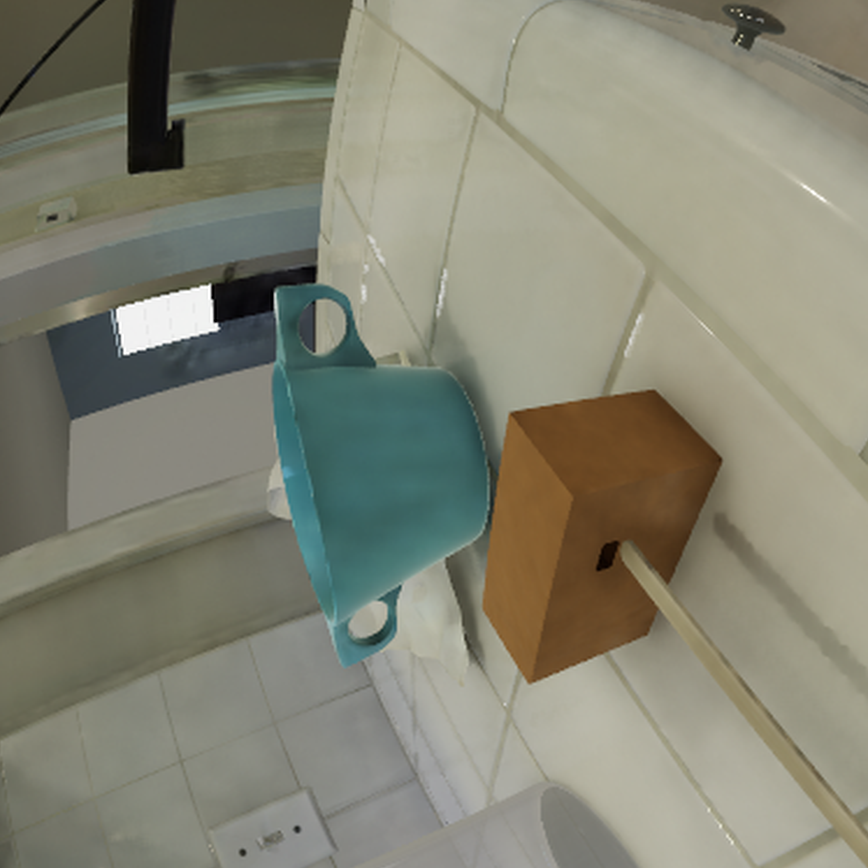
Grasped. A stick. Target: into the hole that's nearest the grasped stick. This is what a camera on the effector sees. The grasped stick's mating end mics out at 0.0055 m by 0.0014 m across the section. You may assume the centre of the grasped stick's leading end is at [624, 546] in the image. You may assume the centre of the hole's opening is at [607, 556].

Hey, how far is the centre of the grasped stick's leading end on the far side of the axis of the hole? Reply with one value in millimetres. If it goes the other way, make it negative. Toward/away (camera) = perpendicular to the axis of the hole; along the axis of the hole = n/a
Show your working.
Leading end at [624, 546], hole at [607, 556]
Gap along the axis ≈ 3.2 mm
Pushed straight in, it lands at [614, 534]
Its miss has a component of 12.3 px closer to the camera
Scale that way ≈ 2.63 px/mm
Offset = 12.3 / 2.63 = 4.7 mm
So: -4.7
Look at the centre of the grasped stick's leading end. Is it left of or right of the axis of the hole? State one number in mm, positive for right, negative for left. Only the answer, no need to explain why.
3.7
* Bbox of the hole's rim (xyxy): [595, 540, 619, 571]
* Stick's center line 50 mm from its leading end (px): [792, 757]
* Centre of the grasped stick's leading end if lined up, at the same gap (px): [616, 567]
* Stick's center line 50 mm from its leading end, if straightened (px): [794, 757]
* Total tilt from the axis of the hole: 1°
